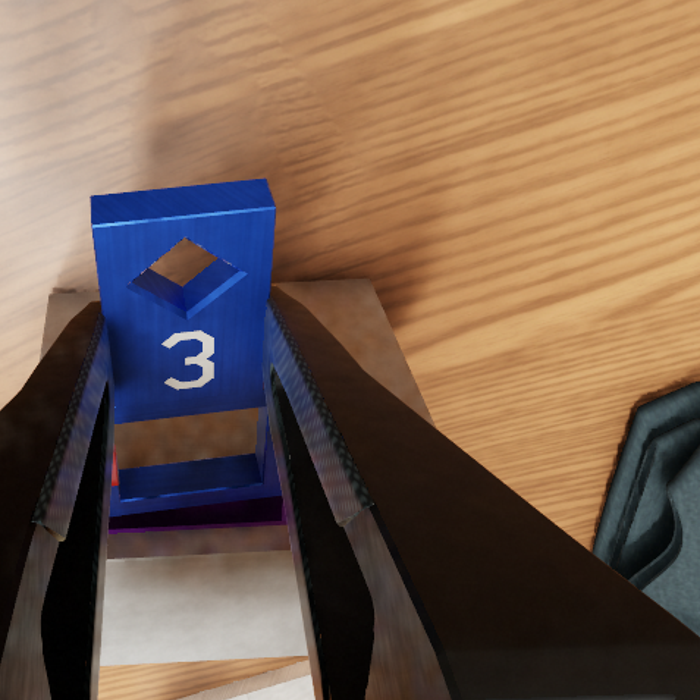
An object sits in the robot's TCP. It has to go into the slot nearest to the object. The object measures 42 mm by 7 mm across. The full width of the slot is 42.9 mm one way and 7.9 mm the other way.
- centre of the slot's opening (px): (189, 508)
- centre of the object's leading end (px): (189, 490)
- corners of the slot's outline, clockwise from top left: (92, 496), (283, 486), (289, 520), (91, 530)
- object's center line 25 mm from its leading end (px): (188, 425)
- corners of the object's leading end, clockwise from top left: (93, 486), (280, 463), (288, 495), (94, 519)
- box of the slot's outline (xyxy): [91, 486, 289, 530]
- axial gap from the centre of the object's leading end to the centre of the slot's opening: 4.9 mm
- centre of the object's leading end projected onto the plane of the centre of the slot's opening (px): (190, 505)
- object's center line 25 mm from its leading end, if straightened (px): (187, 407)
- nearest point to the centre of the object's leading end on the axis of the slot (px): (188, 492)
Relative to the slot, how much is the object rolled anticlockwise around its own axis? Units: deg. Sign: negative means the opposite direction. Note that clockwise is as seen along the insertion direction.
4
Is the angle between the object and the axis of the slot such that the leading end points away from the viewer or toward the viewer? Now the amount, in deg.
10° away
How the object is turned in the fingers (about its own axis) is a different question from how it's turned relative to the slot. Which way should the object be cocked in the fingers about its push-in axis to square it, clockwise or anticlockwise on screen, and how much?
clockwise, 5°
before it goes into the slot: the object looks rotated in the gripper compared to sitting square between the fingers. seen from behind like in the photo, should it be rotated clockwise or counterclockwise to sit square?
clockwise
